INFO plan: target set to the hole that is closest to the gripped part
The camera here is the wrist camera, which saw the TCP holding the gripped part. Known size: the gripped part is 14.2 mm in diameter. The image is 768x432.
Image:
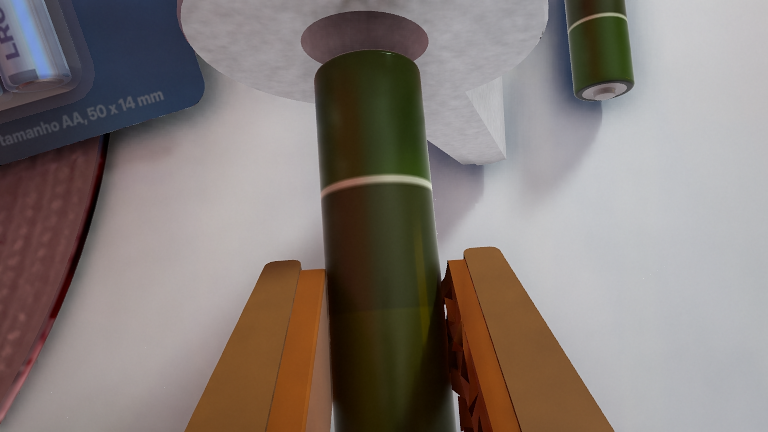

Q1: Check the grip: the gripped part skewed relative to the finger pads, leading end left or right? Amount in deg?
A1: Left, 1°
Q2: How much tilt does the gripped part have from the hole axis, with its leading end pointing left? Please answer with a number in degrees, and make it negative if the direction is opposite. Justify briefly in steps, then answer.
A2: Leading end at [366, 64]
30 mm back along its center line: [384, 287]
If it were straight, that would be at [368, 289]
The difference has a component of 15.7 px right
At about 8.05 px/mm, that's 15.7 / 8.05 = 2.0 mm
Its back end leans asin(2.0 / 30) = 4° that way, so its leading end points left
Answer: 4
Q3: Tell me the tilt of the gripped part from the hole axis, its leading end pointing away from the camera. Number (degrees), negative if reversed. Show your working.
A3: If it were straight, the gripped part would be seen about 65° from end-on
It's seen about 62° from end-on
Its back end leans 65 - 62 = 3° towards the camera, so its leading end points away from the camera
Answer: 3
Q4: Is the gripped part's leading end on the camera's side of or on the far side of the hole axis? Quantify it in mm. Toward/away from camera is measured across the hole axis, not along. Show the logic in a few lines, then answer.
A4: Leading end at [366, 64], hole at [364, 44]
Gap along the axis ≈ 3.2 mm
Pushed straight in, it lands at [365, 42]
Its miss has a component of 2.2 px towards the camera
Scale that way ≈ 3.5 px/mm
Offset = 2.2 / 3.5 = 0.6 mm
Answer: Camera's side, 0.6 mm
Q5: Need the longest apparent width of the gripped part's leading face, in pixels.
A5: 98 px
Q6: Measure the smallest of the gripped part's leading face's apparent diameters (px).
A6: 48 px
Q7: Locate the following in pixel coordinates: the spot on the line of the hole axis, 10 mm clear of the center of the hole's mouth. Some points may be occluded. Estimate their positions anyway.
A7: [365, 114]
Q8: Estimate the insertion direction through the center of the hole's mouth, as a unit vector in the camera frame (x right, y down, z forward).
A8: [-0.01, -0.99, 0.16]
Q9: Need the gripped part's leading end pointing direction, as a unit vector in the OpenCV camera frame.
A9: [-0.08, -0.97, 0.22]
